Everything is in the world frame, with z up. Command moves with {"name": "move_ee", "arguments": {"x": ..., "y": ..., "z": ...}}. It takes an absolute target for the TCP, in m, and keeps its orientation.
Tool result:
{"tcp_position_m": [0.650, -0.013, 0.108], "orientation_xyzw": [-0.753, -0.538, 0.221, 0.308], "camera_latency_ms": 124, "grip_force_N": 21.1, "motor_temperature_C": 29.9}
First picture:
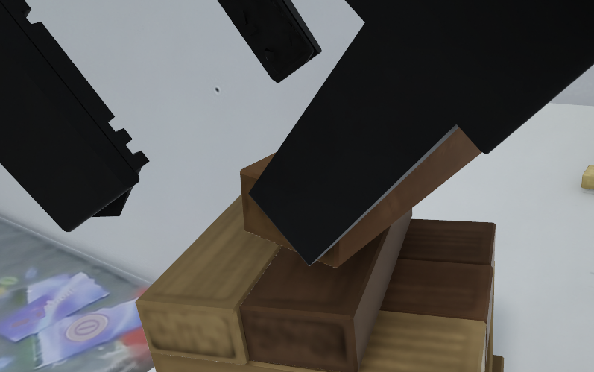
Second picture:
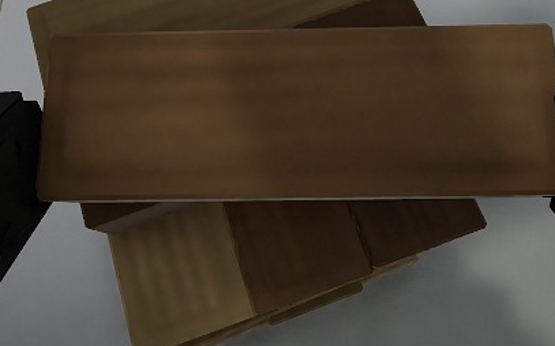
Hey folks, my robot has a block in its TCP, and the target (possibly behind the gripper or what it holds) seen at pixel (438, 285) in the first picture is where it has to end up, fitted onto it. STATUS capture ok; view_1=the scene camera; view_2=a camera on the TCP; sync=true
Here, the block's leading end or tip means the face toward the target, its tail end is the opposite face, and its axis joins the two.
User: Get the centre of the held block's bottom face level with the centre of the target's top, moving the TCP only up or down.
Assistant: {"name": "move_ee", "arguments": {"x": 0.650, "y": -0.013, "z": 0.086}}
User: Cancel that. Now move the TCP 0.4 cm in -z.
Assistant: {"name": "move_ee", "arguments": {"x": 0.650, "y": -0.013, "z": 0.104}}
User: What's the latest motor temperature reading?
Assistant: 29.9 C
